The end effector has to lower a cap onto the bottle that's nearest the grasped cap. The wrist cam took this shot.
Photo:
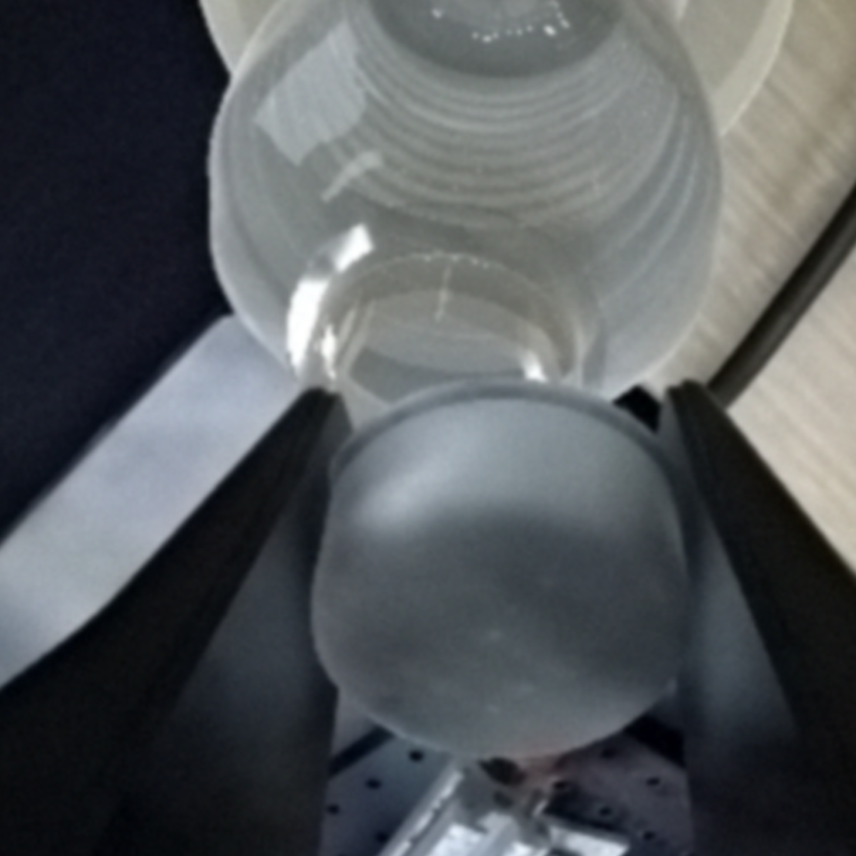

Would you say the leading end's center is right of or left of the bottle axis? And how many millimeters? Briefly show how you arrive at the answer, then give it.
Leading end at (504, 533), bottle at (437, 419)
Gap along the axis ≈ 14.8 mm
Pushed straight on, it lands at (509, 423)
Its miss has a component of 71.6 px right
Scale that way ≈ 11.61 px/mm
Offset = 71.6 / 11.61 = 6.2 mm
Answer: right, 6.2 mm
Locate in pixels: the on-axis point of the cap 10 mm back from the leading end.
(501, 621)
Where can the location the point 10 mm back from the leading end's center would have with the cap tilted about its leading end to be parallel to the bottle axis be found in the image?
(499, 623)
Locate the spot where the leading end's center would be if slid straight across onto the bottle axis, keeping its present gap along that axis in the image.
(423, 528)
